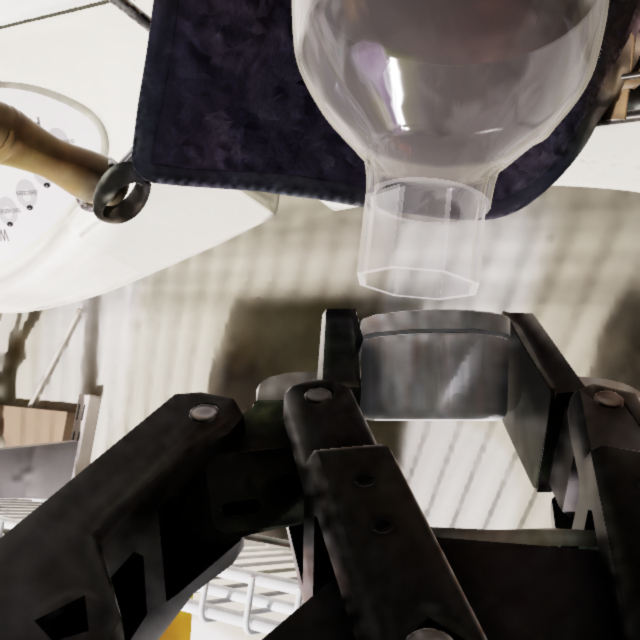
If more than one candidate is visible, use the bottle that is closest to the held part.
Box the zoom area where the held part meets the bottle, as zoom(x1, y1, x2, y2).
zoom(260, 220, 530, 490)
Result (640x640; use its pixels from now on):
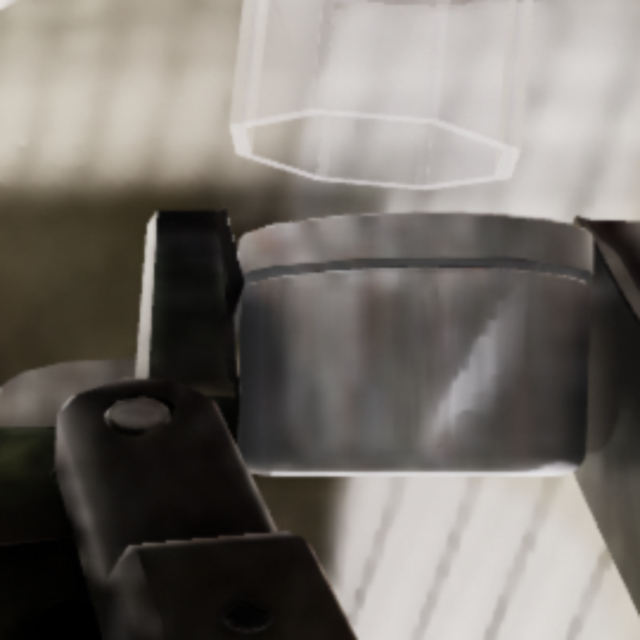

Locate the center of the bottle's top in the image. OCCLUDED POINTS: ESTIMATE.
x=373, y=153

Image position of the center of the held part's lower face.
x=412, y=239

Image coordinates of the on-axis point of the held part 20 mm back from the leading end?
x=416, y=467

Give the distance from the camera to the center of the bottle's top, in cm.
15.7 cm

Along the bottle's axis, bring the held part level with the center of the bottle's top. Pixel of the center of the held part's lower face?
x=419, y=165

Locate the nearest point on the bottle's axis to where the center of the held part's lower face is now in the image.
x=365, y=228

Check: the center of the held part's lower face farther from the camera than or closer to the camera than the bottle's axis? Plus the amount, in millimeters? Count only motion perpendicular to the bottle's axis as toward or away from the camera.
Farther, 2.7 mm

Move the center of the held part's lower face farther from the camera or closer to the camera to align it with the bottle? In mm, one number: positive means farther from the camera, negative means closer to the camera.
-2.7

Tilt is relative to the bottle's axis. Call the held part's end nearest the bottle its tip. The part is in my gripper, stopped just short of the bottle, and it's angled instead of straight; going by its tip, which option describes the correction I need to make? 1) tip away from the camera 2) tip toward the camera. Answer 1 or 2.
1

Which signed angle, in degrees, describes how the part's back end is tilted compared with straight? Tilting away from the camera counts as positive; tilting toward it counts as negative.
+4°

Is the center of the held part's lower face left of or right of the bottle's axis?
Right

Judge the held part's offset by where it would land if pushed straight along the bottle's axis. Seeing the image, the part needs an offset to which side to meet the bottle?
The left

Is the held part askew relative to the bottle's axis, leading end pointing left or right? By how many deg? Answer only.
Left, 7°
